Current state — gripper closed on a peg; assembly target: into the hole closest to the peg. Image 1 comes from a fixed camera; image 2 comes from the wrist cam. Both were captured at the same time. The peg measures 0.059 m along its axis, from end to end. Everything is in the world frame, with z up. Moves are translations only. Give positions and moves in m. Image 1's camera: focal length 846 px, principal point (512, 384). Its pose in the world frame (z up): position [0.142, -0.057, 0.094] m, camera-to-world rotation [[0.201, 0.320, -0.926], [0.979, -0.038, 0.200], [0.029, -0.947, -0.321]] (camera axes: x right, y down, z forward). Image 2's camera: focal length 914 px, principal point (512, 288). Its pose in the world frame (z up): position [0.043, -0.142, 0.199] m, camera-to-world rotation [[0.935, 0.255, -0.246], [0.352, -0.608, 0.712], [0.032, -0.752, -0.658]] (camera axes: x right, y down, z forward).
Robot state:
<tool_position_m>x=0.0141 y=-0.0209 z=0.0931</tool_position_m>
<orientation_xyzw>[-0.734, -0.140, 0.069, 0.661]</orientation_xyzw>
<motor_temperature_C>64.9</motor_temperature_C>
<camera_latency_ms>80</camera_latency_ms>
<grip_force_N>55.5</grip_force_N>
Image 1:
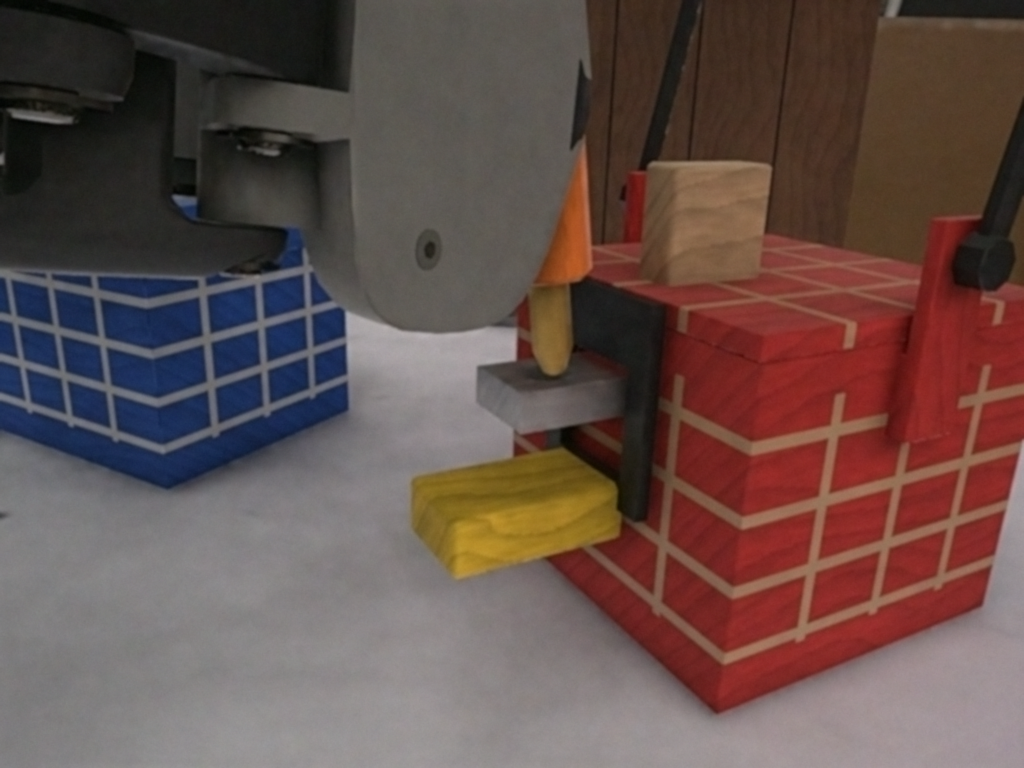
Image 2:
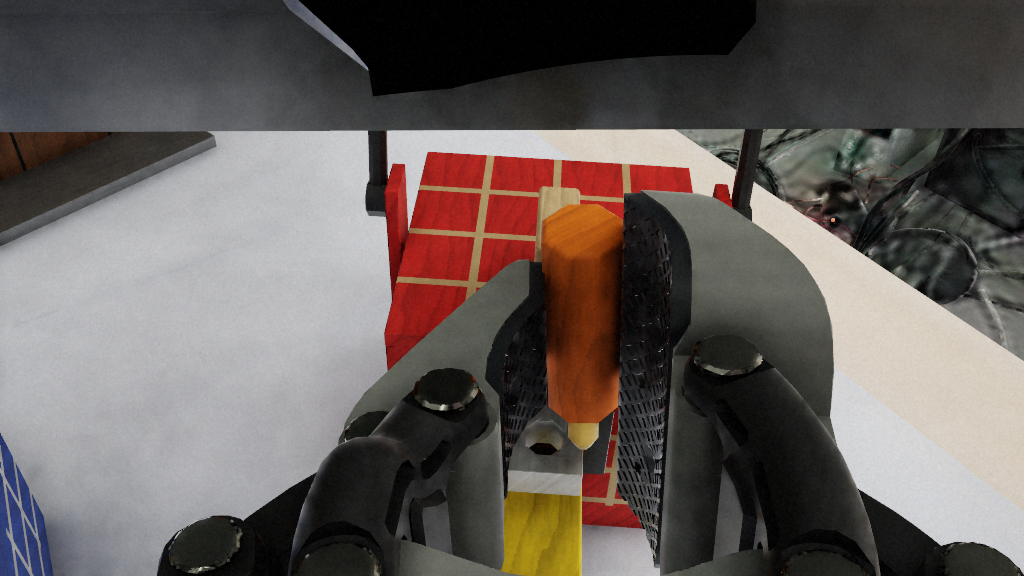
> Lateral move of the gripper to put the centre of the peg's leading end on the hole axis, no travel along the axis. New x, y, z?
x=0.0057 y=-0.0203 z=0.0931
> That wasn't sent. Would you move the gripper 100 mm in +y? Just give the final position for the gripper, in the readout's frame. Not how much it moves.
x=0.0141 y=0.0791 z=0.0931
